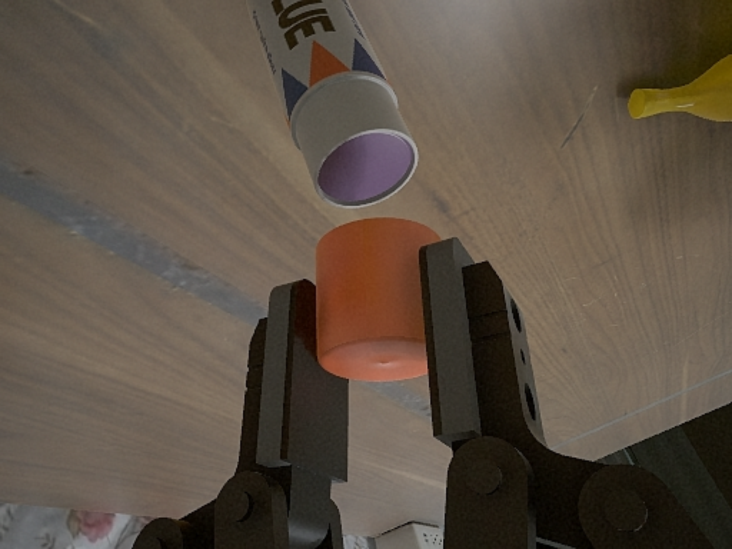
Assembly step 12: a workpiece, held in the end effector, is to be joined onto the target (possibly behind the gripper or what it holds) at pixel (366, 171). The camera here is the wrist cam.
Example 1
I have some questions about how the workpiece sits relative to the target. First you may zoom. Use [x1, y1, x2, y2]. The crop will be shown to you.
[150, 129, 570, 549]
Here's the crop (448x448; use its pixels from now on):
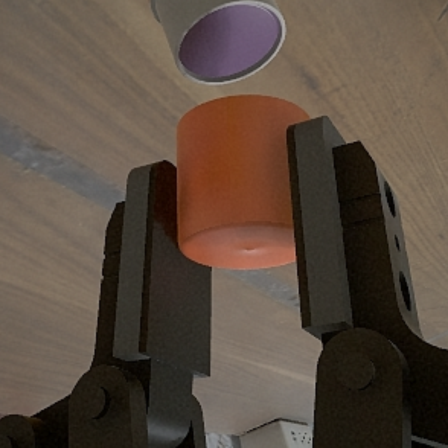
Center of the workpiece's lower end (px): (244, 130)
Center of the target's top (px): (231, 45)
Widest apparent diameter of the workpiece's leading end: 136 px
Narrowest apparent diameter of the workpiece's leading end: 67 px
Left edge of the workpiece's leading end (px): (179, 140)
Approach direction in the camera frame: [-0.30, -0.80, 0.53]
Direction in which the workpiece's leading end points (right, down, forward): [-0.03, -0.89, 0.46]
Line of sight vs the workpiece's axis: 61°
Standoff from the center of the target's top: 19.8 mm
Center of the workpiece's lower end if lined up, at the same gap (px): (261, 117)
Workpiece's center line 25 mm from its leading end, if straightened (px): (287, 238)
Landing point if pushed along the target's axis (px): (215, 59)
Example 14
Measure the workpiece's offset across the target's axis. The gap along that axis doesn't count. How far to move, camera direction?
2.2 mm toward the camera.
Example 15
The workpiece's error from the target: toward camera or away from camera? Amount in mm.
Away from camera, 2.2 mm.
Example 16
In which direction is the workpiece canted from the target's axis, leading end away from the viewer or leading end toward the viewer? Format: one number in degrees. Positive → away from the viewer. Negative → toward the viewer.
-2
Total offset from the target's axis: 4.7 mm
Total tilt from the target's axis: 17°
